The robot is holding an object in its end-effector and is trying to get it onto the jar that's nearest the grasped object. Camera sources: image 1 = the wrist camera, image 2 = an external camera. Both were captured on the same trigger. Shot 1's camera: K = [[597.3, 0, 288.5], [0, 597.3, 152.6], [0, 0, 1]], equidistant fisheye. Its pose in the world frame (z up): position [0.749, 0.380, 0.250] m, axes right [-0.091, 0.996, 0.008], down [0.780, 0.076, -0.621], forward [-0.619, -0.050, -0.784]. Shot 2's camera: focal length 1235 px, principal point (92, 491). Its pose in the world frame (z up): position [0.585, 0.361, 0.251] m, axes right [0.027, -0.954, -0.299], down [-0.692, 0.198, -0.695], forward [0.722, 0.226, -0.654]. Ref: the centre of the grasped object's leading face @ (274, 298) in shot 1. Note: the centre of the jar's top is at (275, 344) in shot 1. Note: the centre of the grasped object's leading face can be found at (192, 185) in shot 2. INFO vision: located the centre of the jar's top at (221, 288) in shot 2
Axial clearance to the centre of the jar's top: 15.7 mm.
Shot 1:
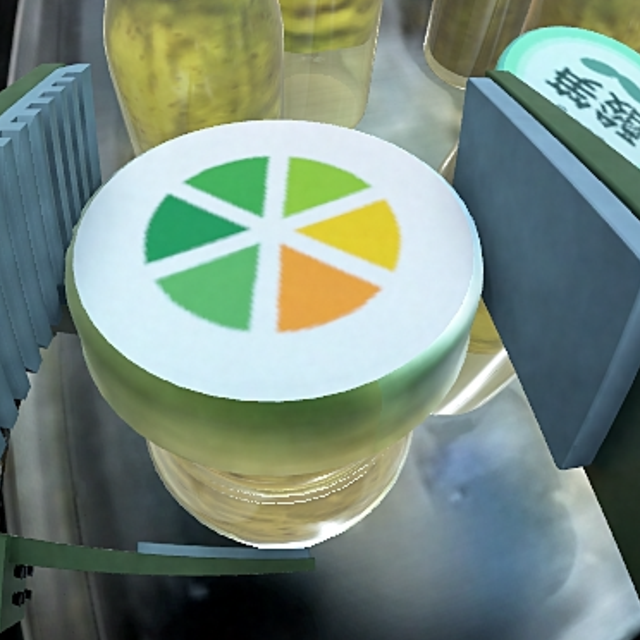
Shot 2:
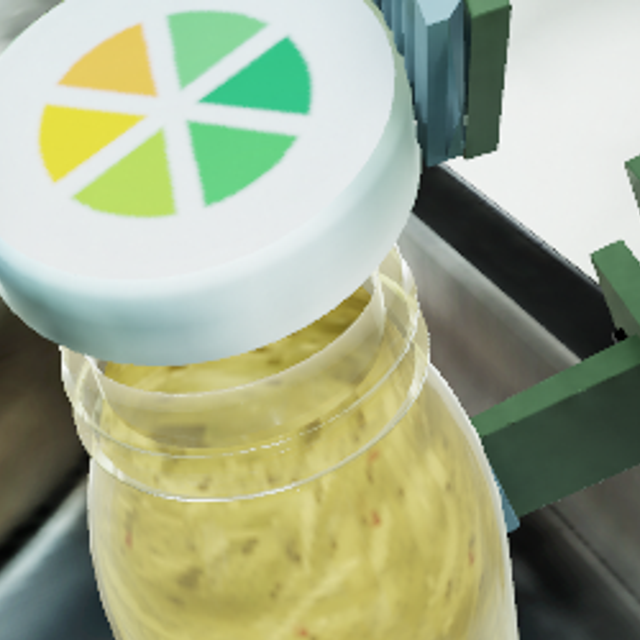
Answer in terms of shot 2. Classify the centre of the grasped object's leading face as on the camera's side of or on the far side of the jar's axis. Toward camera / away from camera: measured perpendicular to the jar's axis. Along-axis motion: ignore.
camera's side
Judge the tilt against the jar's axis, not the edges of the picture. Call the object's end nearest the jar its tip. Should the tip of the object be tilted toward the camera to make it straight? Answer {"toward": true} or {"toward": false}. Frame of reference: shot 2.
{"toward": true}
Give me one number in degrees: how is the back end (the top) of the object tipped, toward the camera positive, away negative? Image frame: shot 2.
+16°
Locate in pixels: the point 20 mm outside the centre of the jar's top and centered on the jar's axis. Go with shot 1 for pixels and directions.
(274, 290)
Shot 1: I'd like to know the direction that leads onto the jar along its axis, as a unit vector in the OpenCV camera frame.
[-0.01, 0.62, 0.78]
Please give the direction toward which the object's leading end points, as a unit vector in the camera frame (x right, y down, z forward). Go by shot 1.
[0.00, 0.82, 0.58]
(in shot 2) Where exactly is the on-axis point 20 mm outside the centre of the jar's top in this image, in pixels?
(182, 150)
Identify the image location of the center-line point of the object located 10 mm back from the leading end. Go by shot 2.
(175, 124)
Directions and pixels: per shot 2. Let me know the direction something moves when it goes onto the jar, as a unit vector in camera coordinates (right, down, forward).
[0.30, 0.69, 0.65]
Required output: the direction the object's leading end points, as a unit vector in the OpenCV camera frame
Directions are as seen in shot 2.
[0.26, 0.48, 0.84]
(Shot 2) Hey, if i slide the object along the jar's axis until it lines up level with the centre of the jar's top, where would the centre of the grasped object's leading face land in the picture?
(222, 292)
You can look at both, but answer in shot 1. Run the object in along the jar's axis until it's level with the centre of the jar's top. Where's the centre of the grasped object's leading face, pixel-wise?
(276, 339)
